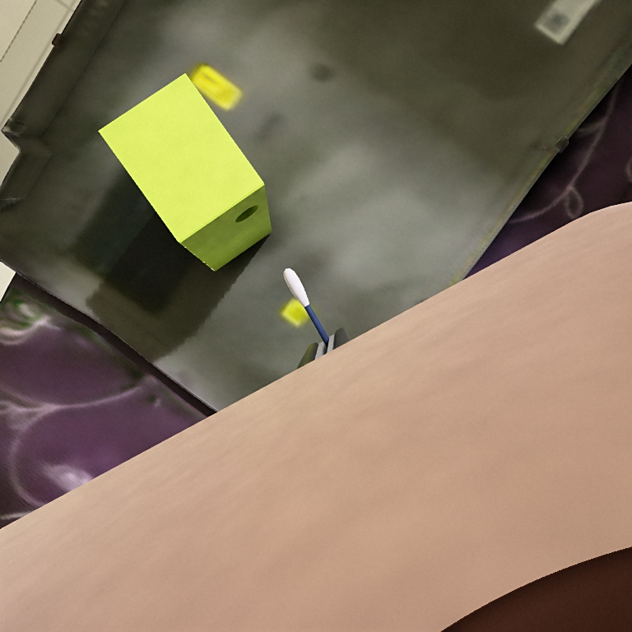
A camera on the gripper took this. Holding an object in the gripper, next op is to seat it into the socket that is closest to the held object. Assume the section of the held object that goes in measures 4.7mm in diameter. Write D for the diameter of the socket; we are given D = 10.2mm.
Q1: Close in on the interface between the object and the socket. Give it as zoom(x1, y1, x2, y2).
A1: zoom(160, 150, 380, 370)
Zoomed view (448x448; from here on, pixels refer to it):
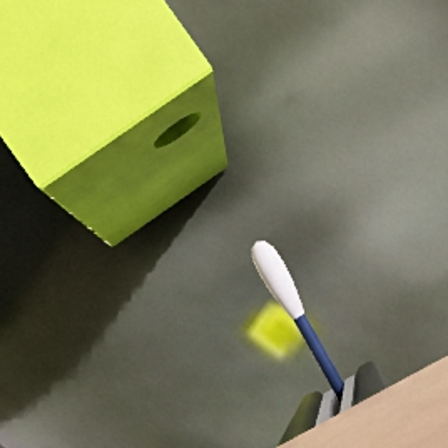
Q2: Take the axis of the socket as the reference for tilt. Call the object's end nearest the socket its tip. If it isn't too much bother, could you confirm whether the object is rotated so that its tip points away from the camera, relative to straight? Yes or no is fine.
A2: No
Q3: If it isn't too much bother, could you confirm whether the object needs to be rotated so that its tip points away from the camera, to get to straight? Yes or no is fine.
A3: Yes
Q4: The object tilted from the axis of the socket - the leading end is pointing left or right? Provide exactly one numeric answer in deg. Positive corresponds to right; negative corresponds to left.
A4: 6.2
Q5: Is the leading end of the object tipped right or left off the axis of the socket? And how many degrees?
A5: right, 6.2°
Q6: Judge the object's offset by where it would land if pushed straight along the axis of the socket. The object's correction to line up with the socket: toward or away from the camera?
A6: Toward
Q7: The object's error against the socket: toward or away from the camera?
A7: Away
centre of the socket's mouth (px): (177,130)
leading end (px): (256,241)
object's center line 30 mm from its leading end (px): (339,389)
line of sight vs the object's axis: 89.7°
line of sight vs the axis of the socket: 76.3°
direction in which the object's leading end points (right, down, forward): [-0.49, -0.87, -0.11]
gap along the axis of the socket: 23.3 mm
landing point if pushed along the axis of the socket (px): (178,133)
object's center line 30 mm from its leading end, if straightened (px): (356,381)
